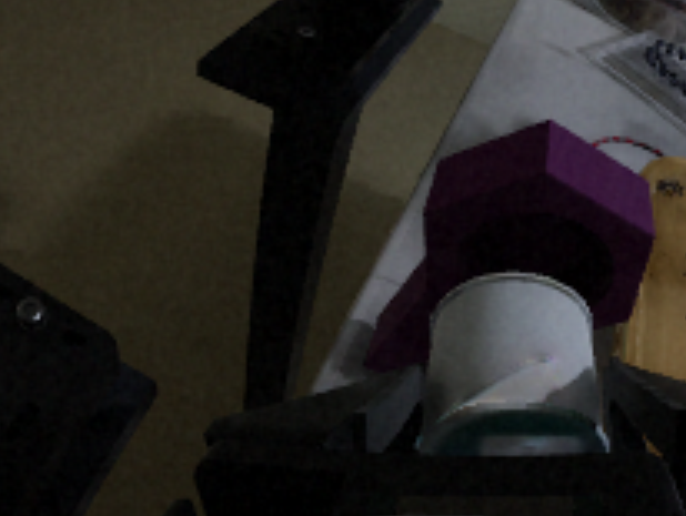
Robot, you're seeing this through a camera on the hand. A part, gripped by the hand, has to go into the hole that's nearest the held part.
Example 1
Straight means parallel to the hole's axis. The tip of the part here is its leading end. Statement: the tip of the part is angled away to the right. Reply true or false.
false

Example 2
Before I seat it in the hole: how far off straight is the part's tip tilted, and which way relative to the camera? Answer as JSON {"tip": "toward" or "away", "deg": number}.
{"tip": "away", "deg": 5}

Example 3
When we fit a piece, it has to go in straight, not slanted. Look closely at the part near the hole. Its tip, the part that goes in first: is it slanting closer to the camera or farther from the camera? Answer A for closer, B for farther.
B

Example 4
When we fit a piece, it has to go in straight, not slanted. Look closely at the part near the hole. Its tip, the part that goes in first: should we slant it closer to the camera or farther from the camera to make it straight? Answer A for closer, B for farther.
A

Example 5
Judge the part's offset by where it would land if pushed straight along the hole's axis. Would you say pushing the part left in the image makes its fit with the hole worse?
Yes
